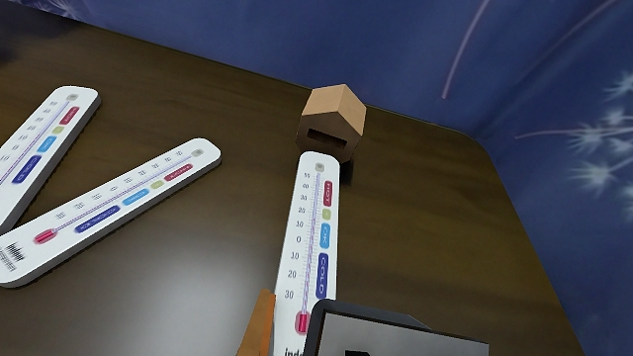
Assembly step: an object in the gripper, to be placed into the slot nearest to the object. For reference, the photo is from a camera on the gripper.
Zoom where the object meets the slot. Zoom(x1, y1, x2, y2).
zoom(190, 100, 400, 310)
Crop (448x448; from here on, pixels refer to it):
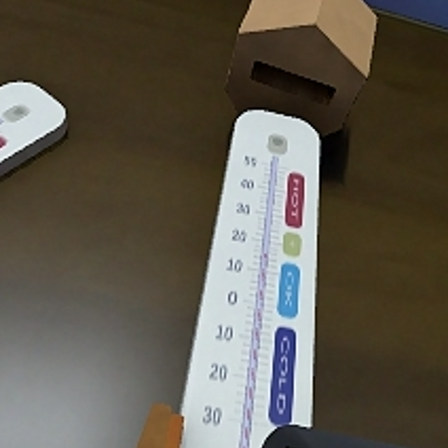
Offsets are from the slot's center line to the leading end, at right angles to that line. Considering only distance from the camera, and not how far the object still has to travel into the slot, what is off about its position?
It is too far from the camera
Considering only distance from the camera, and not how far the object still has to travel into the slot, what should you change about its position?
Move it closer to the camera
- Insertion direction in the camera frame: [0.21, -0.72, 0.66]
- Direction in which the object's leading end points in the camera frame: [0.08, -0.73, 0.68]
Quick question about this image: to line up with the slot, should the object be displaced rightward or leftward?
It should be displaced rightward.
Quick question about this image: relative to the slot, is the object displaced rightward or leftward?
It's displaced leftward.
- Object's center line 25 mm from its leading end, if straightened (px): (262, 171)
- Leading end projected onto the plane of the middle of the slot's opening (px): (284, 99)
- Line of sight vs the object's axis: 42°
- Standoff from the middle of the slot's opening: 13.1 mm
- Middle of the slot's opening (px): (292, 83)
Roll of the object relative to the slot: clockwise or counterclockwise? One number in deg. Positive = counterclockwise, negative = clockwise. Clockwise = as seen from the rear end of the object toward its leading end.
1
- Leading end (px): (277, 121)
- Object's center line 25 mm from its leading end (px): (272, 171)
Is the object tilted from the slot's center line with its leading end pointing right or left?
Left
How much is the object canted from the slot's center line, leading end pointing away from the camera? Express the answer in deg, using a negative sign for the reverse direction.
2
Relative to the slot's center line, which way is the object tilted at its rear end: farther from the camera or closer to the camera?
Closer
